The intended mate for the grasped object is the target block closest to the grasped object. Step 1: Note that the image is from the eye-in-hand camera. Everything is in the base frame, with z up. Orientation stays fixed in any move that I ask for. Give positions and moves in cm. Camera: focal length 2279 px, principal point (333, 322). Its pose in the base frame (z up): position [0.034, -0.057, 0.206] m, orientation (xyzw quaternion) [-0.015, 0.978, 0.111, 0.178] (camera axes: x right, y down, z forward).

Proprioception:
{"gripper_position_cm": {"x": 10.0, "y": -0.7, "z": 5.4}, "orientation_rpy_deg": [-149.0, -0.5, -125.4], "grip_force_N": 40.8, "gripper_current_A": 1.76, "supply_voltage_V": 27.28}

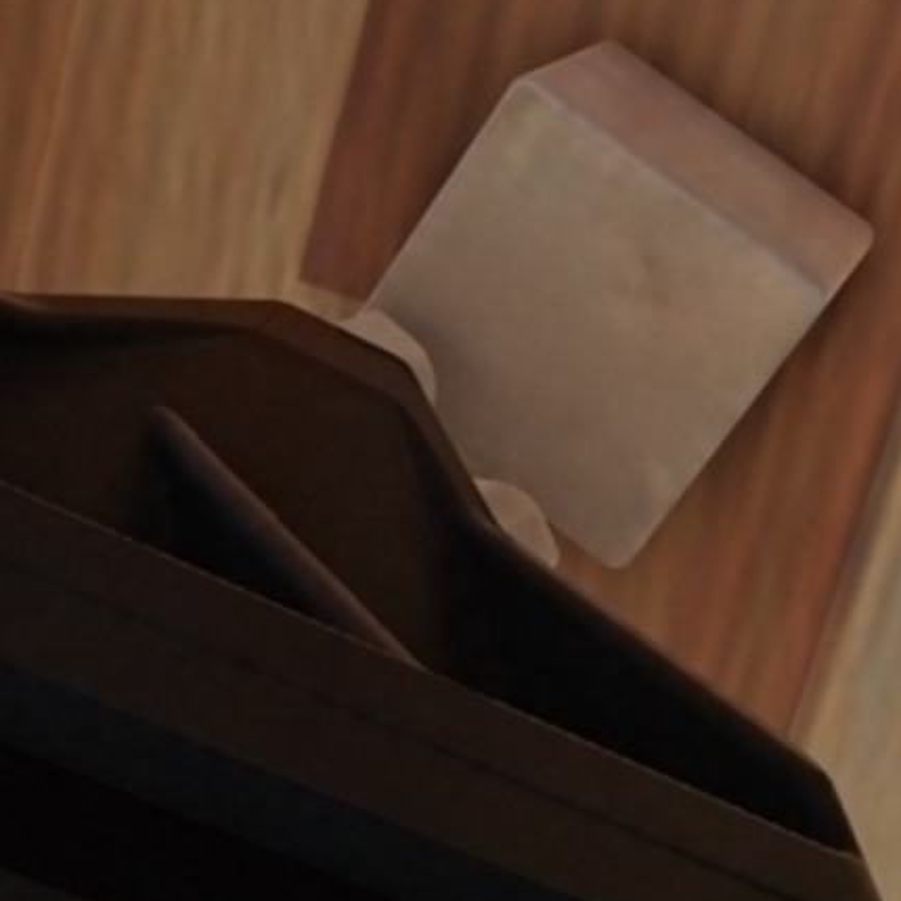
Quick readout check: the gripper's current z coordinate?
5.4
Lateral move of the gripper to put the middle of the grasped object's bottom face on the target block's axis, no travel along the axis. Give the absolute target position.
{"x": 8.7, "y": -2.1, "z": 5.4}
